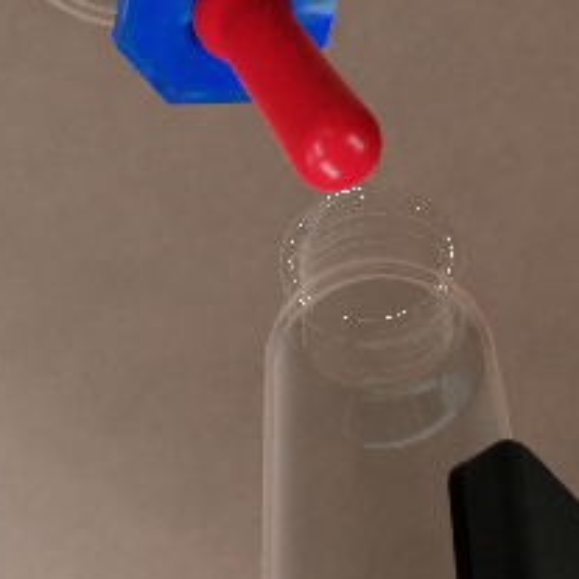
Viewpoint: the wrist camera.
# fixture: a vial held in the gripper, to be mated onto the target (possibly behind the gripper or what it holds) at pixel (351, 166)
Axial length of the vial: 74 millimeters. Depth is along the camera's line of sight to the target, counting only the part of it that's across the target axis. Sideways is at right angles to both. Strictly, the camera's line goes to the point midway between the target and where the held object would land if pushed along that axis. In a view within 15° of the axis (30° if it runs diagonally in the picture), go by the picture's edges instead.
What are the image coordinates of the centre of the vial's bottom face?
(370, 255)

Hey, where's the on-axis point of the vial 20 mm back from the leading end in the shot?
(380, 367)

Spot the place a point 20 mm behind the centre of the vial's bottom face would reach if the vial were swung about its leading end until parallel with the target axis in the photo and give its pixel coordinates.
(441, 363)

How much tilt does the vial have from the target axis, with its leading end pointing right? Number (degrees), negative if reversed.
+18

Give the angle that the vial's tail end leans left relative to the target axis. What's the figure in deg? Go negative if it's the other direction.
+18

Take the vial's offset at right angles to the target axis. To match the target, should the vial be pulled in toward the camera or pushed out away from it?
Pulled in

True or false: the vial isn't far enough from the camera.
False

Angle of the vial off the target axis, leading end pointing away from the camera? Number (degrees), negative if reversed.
+12

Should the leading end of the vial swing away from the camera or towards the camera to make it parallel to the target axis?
Towards

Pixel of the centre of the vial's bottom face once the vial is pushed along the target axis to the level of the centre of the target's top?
(347, 221)
